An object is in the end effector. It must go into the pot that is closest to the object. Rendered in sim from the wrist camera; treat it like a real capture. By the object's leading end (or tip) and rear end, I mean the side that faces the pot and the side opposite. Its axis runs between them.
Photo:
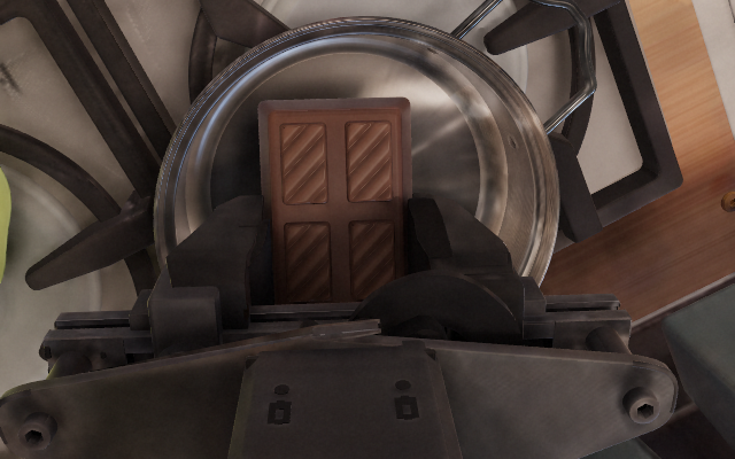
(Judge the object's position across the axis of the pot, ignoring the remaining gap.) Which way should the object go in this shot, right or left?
It should go right.
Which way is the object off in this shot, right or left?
It's off to the left.
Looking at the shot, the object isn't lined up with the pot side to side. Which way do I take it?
Right
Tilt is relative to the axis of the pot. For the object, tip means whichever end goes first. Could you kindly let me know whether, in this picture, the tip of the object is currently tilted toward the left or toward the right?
The tip is tilted toward the right.
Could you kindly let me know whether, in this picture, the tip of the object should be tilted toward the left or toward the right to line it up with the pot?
The tip should be tilted toward the left.
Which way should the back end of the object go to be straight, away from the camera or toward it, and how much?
Away from the camera, 14 degrees.
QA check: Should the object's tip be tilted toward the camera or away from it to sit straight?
The tip should be tilted 14° toward the camera.
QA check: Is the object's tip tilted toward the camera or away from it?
The tip is tilted 14° away from the camera.
